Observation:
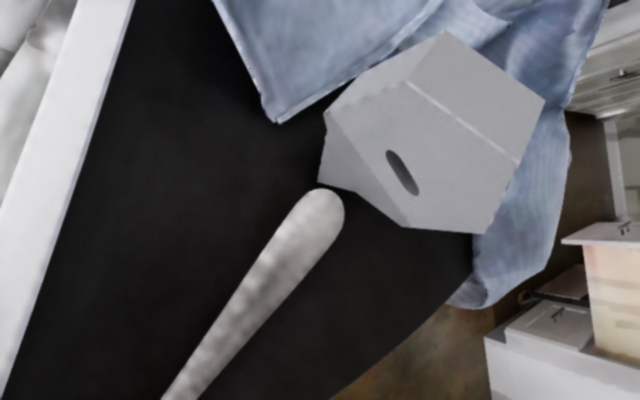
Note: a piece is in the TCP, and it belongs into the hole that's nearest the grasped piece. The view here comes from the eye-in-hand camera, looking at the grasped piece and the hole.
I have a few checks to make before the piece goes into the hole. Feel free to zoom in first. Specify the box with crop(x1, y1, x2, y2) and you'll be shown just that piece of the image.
crop(200, 70, 510, 380)
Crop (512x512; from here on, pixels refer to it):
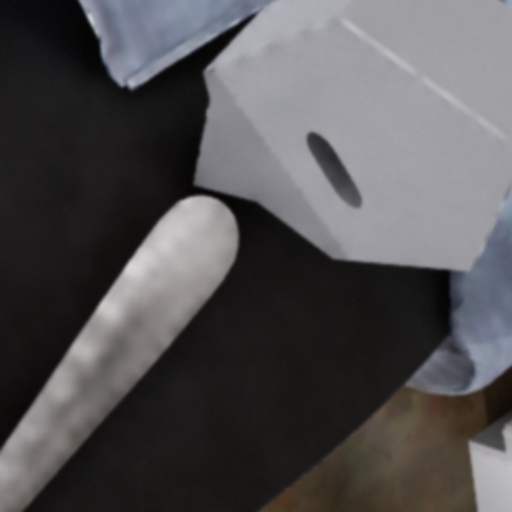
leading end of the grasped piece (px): (226, 207)
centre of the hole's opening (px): (335, 171)
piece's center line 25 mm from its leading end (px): (157, 296)
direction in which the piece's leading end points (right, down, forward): [0.59, -0.75, 0.29]
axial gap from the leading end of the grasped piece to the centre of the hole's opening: 15.7 mm
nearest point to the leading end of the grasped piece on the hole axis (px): (299, 225)
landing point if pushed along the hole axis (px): (261, 160)
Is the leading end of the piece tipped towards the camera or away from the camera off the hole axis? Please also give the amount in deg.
7° towards
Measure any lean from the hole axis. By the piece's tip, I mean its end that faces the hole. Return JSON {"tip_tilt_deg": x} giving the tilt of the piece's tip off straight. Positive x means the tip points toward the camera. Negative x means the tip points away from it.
{"tip_tilt_deg": 7}
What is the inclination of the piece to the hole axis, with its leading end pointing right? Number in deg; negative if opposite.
1
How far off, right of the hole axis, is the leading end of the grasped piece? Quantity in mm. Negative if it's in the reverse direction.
-14.7
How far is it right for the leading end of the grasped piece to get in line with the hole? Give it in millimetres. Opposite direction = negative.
14.7
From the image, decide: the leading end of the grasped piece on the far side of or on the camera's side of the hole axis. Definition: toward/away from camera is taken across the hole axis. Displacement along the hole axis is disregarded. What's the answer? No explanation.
far side
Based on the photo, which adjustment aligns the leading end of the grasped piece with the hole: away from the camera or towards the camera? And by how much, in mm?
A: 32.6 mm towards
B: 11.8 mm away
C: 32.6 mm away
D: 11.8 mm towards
D
